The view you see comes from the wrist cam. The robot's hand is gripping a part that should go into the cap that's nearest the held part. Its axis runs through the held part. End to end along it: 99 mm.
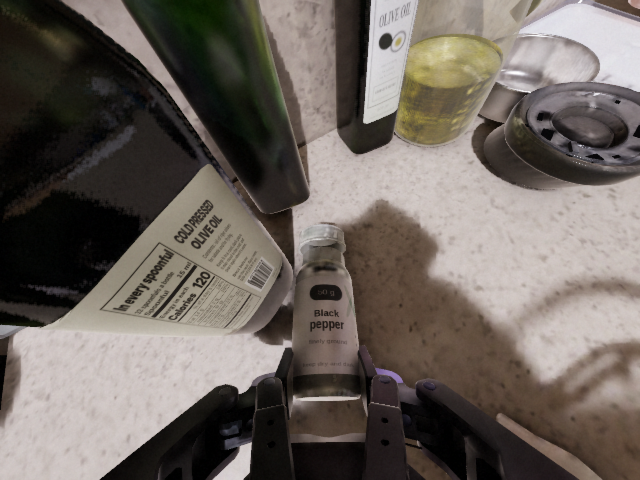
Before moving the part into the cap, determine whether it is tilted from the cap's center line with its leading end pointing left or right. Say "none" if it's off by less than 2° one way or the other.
none
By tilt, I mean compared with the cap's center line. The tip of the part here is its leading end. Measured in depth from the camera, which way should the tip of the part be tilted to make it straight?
Toward the camera
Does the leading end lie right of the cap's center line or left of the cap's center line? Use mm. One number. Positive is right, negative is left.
0.6
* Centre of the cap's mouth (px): (321, 249)
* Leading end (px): (323, 259)
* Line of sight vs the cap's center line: 64°
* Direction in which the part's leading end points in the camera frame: [-0.01, -0.77, 0.63]
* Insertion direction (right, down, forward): [-0.04, -0.88, 0.48]
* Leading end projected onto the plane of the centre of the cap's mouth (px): (322, 251)
